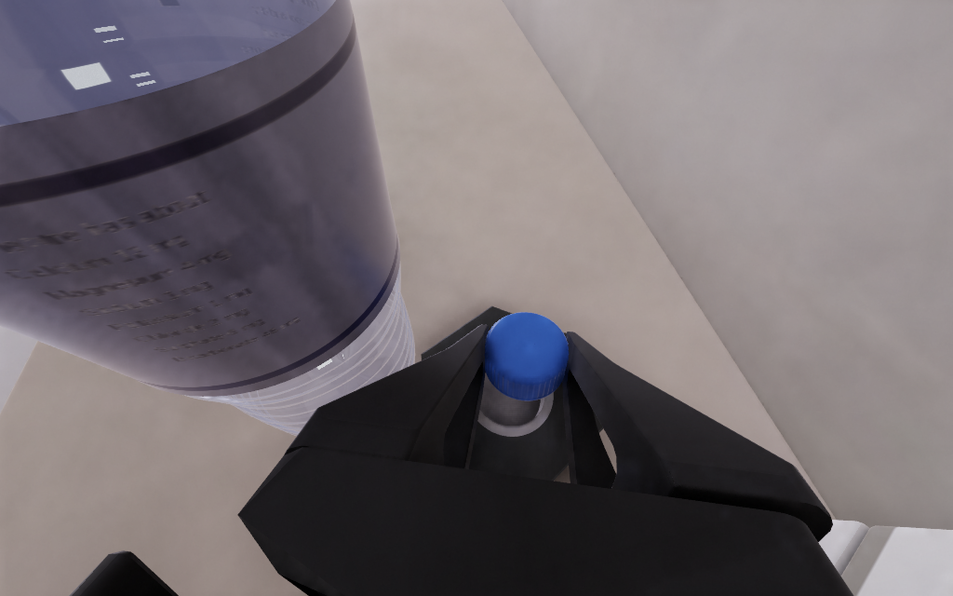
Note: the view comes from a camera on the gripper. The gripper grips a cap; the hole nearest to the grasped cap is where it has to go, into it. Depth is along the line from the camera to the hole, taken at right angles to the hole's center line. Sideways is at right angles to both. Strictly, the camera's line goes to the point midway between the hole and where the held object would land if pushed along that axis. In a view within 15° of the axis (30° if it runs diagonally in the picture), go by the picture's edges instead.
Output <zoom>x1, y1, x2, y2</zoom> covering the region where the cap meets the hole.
<zoom>420, 310, 590, 480</zoom>
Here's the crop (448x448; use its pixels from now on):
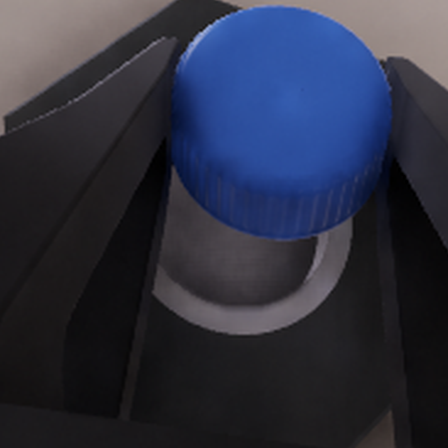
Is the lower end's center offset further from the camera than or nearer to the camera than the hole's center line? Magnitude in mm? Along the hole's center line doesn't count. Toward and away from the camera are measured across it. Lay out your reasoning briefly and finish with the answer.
Lower end at (275, 138), hole at (235, 208)
Gap along the axis ≈ 22.0 mm
Pushed straight in, it lands at (248, 187)
Its miss has a component of 24.7 px further from the camera
Scale that way ≈ 5.96 px/mm
Offset = 24.7 / 5.96 = 4.1 mm
Answer: 4.1 mm further
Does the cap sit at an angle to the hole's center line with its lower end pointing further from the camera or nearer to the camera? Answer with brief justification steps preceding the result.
Lower end at (275, 138)
10 mm back along its center line: (279, 101)
If it were straight, that would be at (289, 110)
The difference has a component of 3.7 px further from the camera
At about 6.9 px/mm, that's 3.7 / 6.9 = 0.5 mm
Its rear end leans asin(0.5 / 10) = 3° that way, so its lower end points nearer to the camera
Answer: Nearer
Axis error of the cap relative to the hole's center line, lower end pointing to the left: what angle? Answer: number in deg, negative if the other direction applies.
-10
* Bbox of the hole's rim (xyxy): [141, 119, 329, 308]
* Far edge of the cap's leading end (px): (318, 60)
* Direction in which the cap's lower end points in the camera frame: [0.05, 0.63, 0.77]
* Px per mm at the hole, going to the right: 6.4
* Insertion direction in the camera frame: [-0.07, 0.52, 0.85]
